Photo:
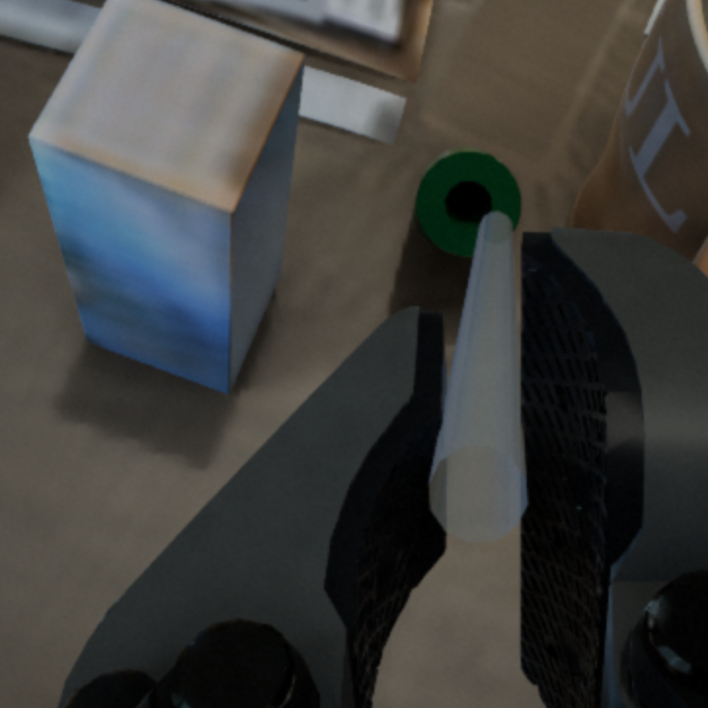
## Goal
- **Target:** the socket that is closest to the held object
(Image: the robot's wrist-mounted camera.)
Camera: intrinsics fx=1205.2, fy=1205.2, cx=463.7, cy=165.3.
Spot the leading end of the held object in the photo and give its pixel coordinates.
(496, 227)
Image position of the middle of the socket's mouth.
(468, 204)
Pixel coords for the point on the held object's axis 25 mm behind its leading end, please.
(495, 240)
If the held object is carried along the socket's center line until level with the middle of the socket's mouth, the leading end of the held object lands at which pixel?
(492, 221)
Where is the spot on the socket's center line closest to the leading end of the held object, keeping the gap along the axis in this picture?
(470, 210)
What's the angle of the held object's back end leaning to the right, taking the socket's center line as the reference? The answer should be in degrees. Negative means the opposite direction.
-3
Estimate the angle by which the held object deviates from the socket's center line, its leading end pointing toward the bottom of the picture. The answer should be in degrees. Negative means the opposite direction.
-1
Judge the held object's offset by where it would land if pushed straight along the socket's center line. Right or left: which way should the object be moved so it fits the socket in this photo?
left
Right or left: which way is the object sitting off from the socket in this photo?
right
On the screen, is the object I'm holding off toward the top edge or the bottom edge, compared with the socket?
bottom
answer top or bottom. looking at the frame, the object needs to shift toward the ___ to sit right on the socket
top
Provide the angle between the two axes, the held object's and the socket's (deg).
3
